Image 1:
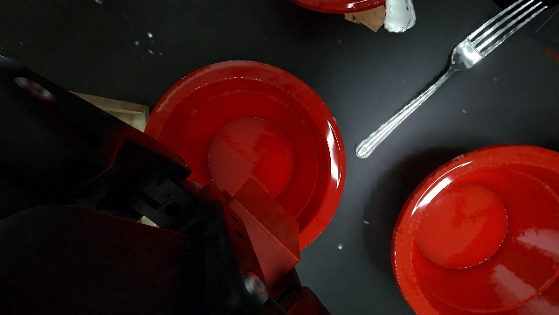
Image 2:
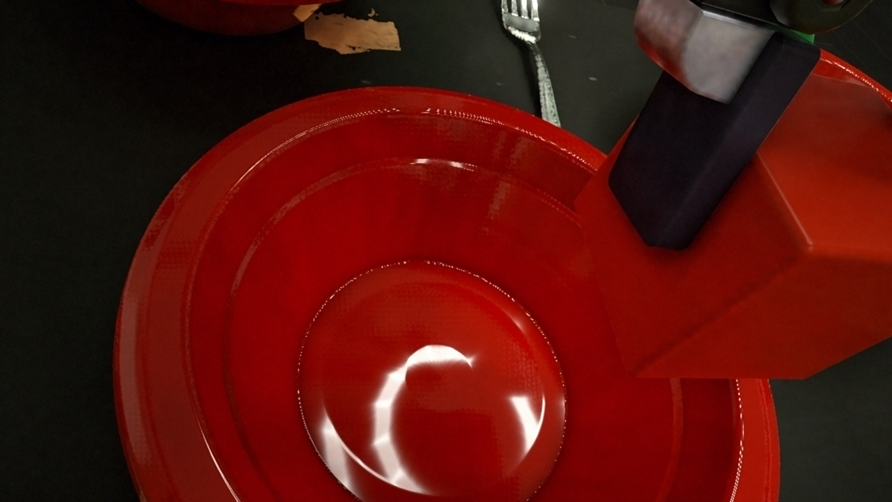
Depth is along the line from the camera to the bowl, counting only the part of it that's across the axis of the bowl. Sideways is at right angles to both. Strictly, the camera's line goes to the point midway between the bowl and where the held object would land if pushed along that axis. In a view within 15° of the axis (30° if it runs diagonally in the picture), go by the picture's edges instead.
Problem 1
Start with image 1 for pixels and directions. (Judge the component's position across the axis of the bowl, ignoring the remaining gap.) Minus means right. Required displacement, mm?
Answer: 16.5 mm

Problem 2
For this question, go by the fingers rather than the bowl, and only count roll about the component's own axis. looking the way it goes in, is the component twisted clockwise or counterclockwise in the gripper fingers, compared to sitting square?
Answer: counterclockwise

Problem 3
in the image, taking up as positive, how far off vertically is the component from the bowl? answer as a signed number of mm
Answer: -31.3 mm

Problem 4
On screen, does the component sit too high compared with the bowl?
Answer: No

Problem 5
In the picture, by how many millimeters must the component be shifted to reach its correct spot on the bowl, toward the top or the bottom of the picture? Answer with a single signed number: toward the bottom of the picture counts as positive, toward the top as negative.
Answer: -31.3 mm
